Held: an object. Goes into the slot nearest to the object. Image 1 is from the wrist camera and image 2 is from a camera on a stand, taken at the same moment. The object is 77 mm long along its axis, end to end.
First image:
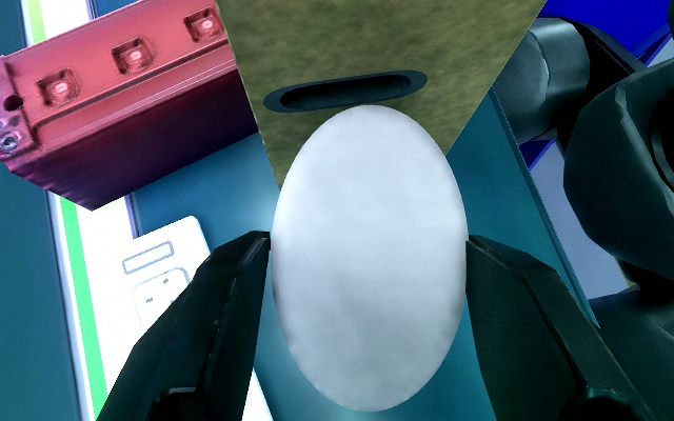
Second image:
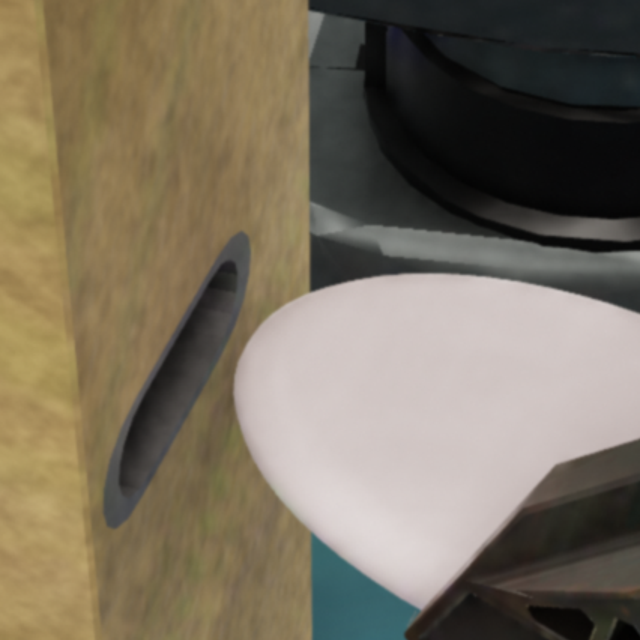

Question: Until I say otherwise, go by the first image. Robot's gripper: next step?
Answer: Swing the object's tail end 12 degrees right and 4 degrees toward the camera, pivoting on its leading end. Move the object 6.4 mm left and 1.9 mm away from the camera. Then guide it straight in.
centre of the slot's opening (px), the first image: (346, 92)
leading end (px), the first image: (372, 105)
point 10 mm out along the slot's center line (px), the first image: (352, 124)
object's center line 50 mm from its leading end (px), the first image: (368, 295)
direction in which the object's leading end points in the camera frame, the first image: [0.03, -0.98, 0.18]
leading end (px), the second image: (255, 333)
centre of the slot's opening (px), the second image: (180, 375)
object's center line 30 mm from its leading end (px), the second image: (496, 440)
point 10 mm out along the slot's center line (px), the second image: (264, 393)
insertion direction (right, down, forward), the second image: [-0.90, -0.23, 0.38]
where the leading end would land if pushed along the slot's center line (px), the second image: (198, 322)
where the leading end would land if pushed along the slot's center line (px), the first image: (368, 83)
